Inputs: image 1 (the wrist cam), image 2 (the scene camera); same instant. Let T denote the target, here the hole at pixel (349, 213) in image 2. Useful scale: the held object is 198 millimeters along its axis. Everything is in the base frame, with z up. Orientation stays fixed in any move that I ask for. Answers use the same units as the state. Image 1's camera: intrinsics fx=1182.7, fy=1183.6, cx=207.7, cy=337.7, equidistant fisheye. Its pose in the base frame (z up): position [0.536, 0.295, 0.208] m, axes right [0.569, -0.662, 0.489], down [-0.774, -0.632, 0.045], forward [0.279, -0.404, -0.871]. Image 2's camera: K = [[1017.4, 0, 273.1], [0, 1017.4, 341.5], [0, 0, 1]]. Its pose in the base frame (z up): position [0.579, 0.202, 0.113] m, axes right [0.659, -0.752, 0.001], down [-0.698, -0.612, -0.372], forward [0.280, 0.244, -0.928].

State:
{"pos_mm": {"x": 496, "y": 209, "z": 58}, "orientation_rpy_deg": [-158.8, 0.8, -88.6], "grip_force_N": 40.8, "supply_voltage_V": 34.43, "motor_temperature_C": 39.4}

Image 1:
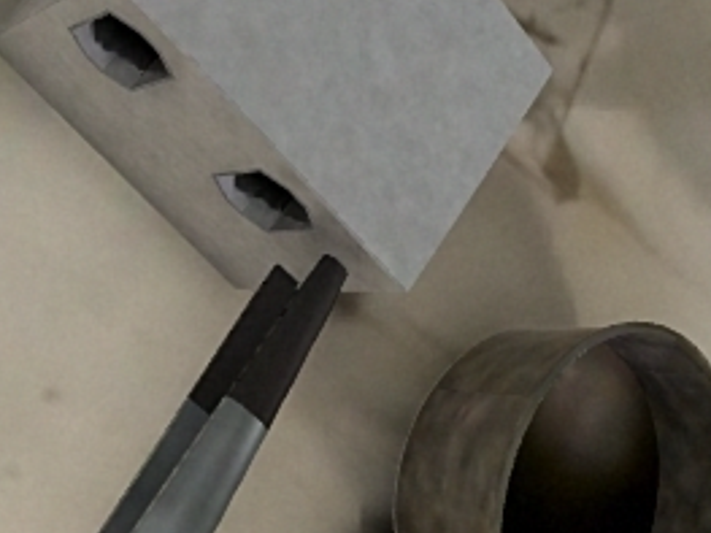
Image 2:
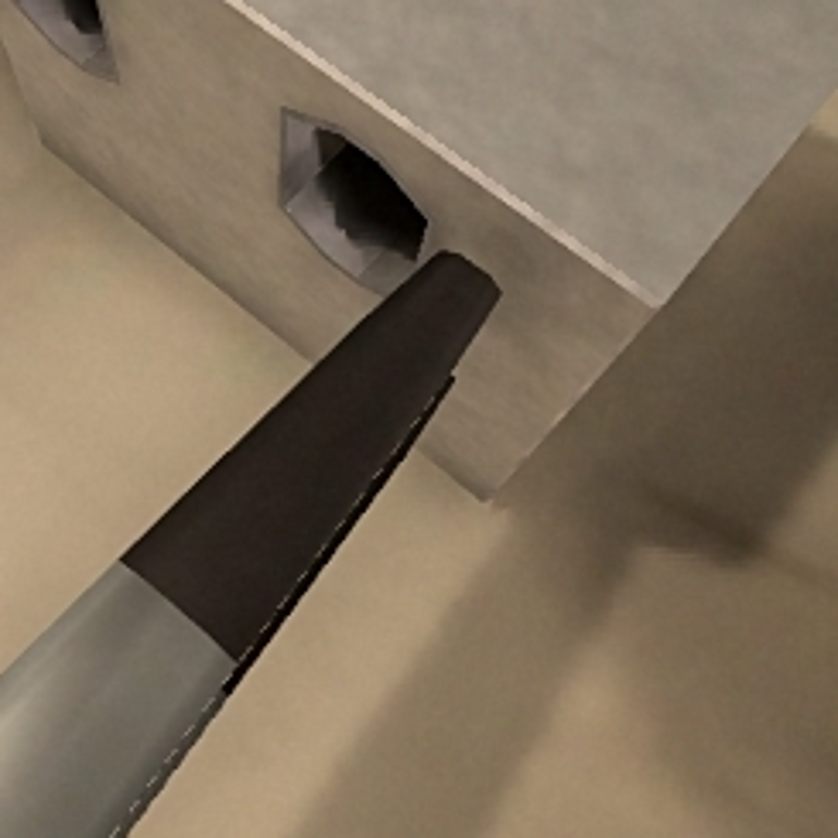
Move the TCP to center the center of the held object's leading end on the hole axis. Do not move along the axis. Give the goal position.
{"x": 496, "y": 221, "z": 54}

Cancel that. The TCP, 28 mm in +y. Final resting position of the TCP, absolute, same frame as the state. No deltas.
{"x": 496, "y": 237, "z": 58}

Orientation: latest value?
[-158.8, 0.8, -88.6]
